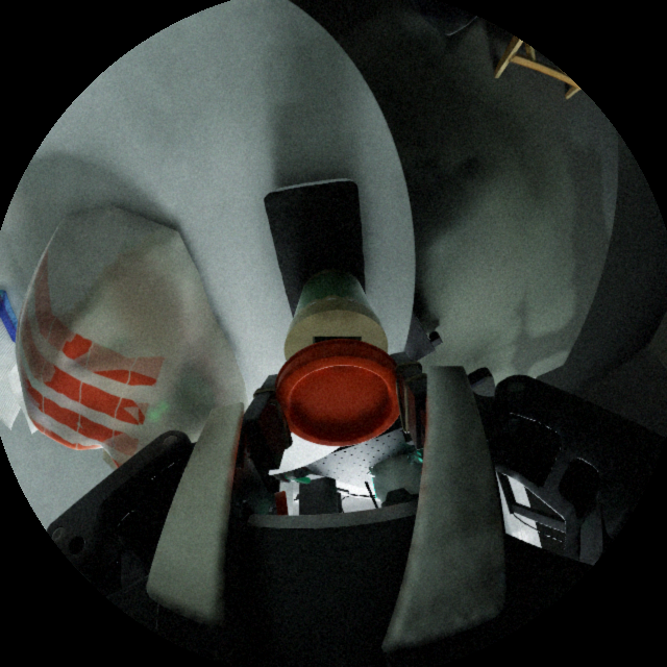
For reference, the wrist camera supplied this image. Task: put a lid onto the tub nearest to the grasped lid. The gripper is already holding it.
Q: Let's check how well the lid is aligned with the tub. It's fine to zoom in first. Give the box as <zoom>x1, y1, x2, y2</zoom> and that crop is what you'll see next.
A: <zoom>240, 270, 430, 460</zoom>
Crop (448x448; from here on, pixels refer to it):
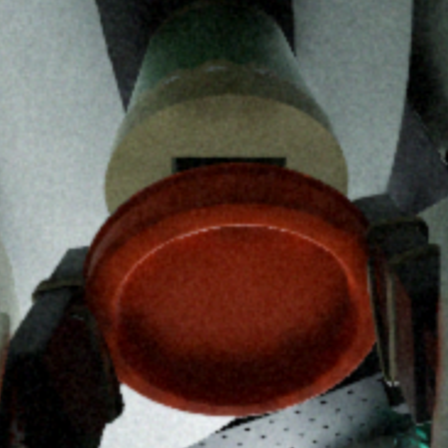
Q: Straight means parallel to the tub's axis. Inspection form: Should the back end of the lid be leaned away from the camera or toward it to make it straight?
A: The back end should be leaned 13° away from the camera.
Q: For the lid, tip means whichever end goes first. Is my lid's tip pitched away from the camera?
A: Yes.
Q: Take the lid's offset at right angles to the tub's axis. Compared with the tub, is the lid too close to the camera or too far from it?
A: Too far
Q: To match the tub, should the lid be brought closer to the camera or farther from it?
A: Closer
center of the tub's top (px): x=227, y=198
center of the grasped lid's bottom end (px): x=234, y=297
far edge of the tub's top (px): x=233, y=275
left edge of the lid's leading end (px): x=85, y=306
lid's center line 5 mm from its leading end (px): x=236, y=317
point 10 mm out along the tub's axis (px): x=230, y=238
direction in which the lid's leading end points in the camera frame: [-0.03, -0.45, 0.89]
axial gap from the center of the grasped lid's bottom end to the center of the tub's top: 19.7 mm
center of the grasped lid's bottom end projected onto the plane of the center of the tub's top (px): x=228, y=214
